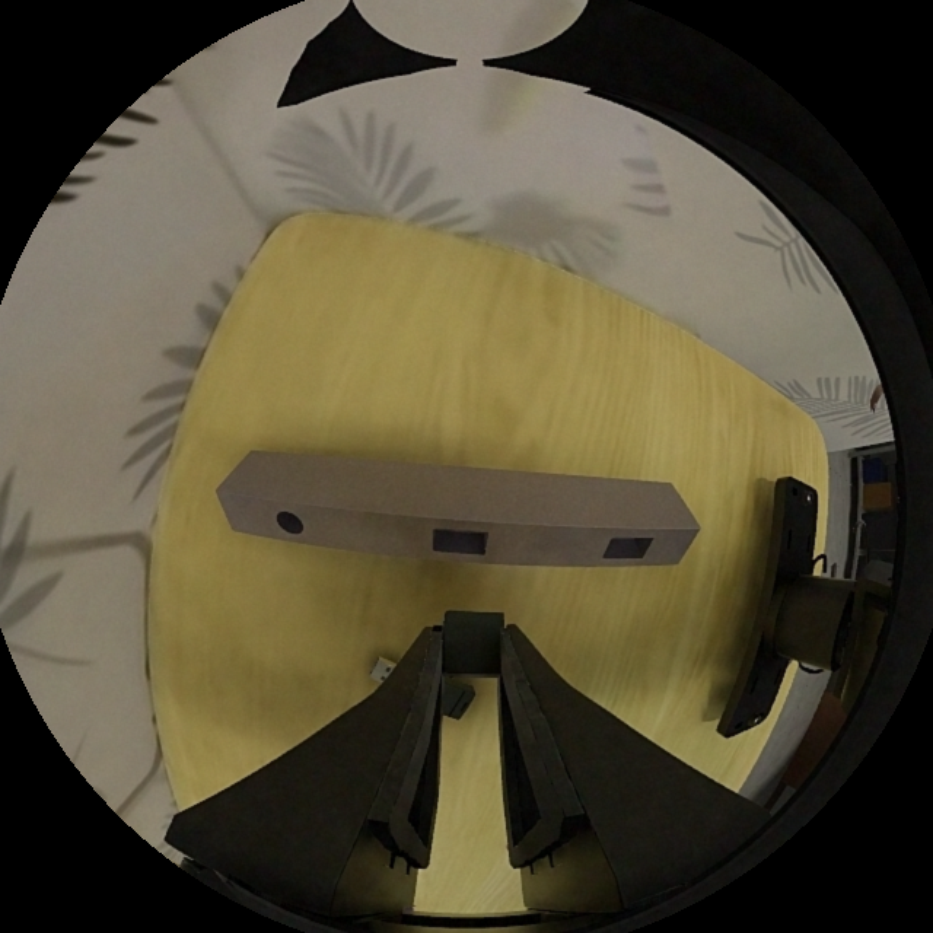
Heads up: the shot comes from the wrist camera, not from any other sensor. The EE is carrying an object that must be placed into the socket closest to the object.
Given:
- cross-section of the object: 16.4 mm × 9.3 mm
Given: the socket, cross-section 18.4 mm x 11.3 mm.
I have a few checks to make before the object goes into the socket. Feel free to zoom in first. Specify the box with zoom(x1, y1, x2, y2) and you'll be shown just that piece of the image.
zoom(380, 490, 640, 750)
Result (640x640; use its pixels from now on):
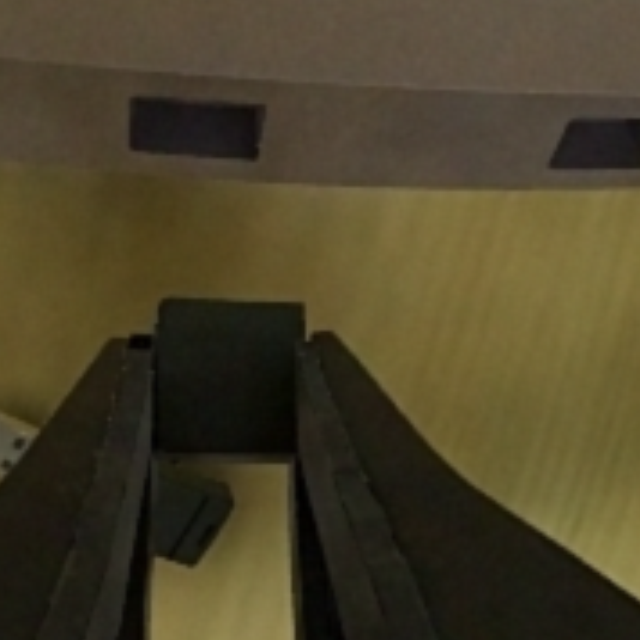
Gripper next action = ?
Swing the object's back end 13.6 degrees to the near side, pivoting on its leading end. Roll it 4.9 degrees counterclockwise, as seen from its back end. Move the object 5 mm left. Then push it straight in.
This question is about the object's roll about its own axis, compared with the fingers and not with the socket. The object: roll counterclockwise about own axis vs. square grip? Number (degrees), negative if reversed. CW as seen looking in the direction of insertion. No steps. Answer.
-8.7
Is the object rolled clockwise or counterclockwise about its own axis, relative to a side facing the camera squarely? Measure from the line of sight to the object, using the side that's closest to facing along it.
clockwise
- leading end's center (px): (225, 310)
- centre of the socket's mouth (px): (195, 129)
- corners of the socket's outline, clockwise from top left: (129, 94), (266, 105), (257, 160), (128, 151)
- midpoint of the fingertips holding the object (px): (222, 375)
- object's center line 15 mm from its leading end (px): (225, 436)
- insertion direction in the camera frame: [0.03, -0.55, 0.83]
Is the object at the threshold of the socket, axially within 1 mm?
no
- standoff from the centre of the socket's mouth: 29 mm
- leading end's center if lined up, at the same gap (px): (184, 308)
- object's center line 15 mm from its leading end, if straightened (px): (222, 428)
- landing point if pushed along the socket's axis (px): (229, 130)
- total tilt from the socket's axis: 13.7 degrees
